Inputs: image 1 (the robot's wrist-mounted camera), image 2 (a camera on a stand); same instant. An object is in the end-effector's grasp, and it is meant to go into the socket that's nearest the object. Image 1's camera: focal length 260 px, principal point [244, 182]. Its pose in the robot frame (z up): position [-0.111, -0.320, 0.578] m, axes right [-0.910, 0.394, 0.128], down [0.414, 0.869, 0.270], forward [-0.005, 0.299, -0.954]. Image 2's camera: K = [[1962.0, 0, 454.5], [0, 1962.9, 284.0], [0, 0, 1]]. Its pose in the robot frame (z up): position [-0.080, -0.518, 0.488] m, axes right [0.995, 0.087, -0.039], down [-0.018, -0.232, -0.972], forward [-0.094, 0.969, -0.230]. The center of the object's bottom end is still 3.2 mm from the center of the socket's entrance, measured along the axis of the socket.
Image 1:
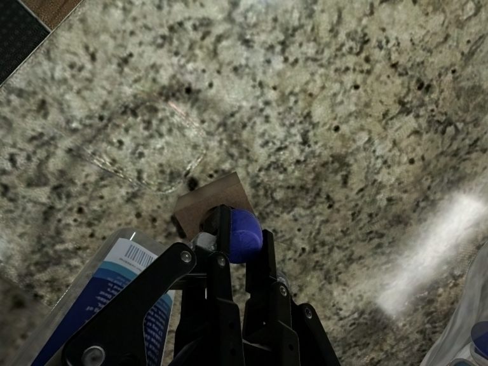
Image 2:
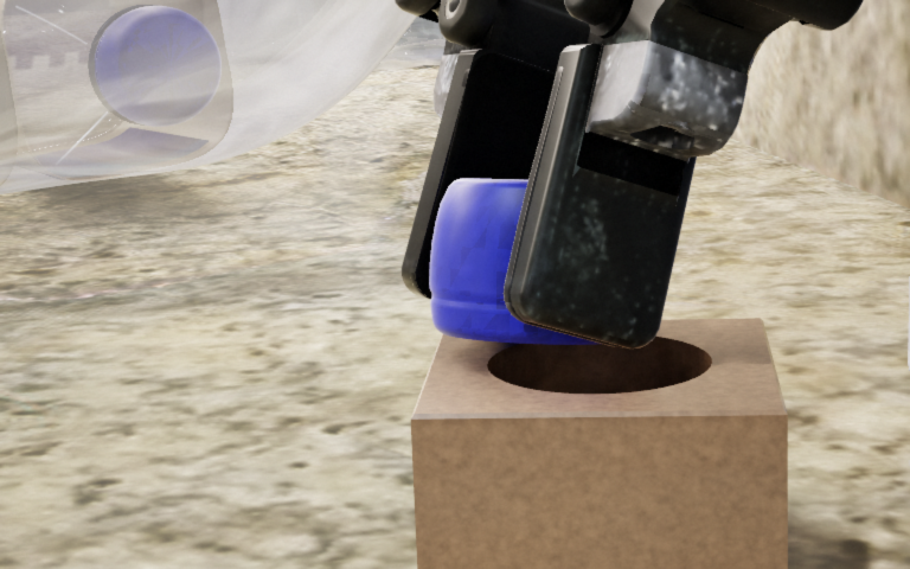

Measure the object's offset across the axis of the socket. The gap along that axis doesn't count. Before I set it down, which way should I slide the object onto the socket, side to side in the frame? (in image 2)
Right
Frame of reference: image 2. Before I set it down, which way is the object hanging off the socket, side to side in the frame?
Left
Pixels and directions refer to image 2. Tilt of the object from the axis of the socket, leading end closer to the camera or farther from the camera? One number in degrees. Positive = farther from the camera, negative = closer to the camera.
-9.1
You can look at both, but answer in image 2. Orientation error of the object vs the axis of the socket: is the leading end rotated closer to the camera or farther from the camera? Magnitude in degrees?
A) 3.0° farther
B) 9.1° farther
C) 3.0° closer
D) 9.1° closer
D
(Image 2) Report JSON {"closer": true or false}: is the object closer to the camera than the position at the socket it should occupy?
{"closer": false}
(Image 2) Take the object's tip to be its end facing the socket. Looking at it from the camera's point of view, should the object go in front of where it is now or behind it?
front
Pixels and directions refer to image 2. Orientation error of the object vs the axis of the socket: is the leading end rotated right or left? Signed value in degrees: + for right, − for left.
-3.0
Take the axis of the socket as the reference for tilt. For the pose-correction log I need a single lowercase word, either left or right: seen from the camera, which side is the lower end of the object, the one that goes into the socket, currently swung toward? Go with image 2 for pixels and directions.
left
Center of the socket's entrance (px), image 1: [222, 227]
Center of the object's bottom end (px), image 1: [236, 226]
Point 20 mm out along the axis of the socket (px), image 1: [224, 241]
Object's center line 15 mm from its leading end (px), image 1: [238, 239]
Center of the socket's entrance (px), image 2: [599, 361]
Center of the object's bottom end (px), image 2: [536, 337]
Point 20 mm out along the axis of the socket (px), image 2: [596, 225]
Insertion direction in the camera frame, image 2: [0.04, 0.97, 0.23]
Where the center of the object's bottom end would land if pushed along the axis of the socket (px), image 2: [536, 358]
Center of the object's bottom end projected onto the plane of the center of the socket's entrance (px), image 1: [235, 224]
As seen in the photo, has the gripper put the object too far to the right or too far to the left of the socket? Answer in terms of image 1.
It has put it too far to the right.
